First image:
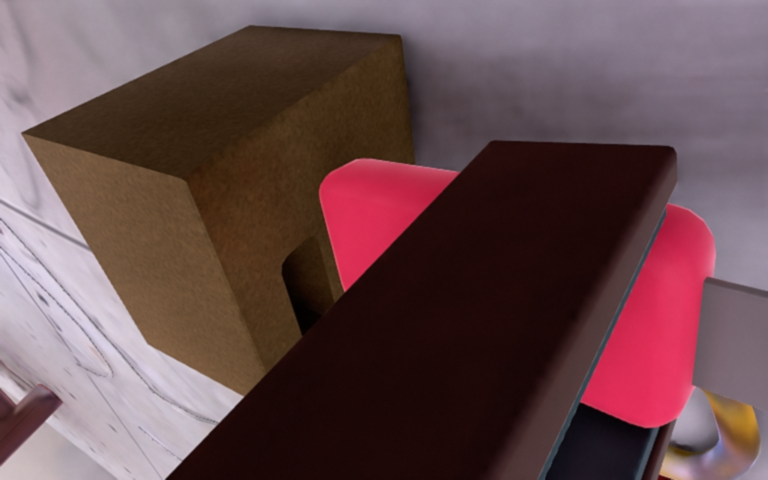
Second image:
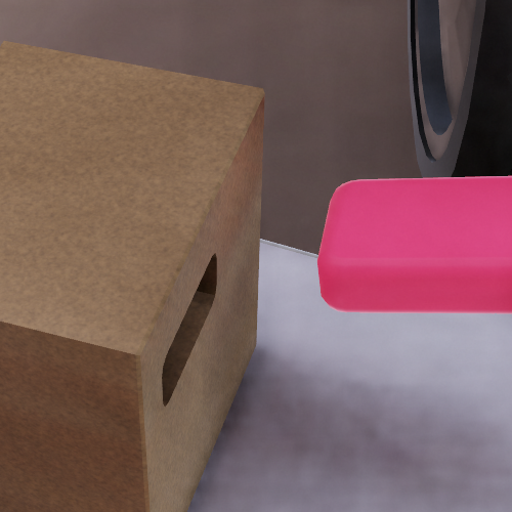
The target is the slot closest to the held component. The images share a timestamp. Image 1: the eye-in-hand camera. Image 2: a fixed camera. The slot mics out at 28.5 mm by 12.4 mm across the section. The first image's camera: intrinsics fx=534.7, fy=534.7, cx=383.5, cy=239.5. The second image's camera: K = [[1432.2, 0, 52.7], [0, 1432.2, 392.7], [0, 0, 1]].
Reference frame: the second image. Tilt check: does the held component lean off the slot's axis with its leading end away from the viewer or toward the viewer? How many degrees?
Away, 0.8°
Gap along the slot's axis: 16.5 mm
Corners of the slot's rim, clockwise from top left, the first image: (278, 264), (315, 230), (339, 320), (308, 355)
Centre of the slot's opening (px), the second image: (190, 328)
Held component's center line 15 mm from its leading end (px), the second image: (412, 244)
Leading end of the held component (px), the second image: (325, 244)
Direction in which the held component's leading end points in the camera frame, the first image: [-0.71, -0.21, 0.67]
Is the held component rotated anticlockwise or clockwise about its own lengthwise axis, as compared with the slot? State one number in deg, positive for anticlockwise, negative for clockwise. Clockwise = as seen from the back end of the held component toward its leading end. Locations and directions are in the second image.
-6.2
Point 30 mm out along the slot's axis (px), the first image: (427, 339)
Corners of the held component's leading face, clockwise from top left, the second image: (331, 181), (335, 226), (318, 311), (313, 264)
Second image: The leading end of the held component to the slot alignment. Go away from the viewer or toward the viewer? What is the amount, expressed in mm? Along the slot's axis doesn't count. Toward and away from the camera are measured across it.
Toward, 15.3 mm
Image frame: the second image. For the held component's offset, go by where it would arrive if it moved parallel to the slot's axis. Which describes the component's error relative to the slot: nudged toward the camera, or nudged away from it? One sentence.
It's nudged away from the camera.
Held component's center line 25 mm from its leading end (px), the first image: (457, 262)
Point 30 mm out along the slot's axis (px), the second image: (364, 370)
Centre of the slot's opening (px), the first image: (311, 295)
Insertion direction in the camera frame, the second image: [-0.92, -0.24, 0.30]
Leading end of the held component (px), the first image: (347, 230)
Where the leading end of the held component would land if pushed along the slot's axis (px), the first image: (280, 211)
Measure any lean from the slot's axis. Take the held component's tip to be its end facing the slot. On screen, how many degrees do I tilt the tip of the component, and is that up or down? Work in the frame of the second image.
12.6°, up
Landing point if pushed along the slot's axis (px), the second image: (234, 225)
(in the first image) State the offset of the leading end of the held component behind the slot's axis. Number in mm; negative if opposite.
-19.7
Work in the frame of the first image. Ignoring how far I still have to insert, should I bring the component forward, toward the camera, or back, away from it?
I should bring it back.
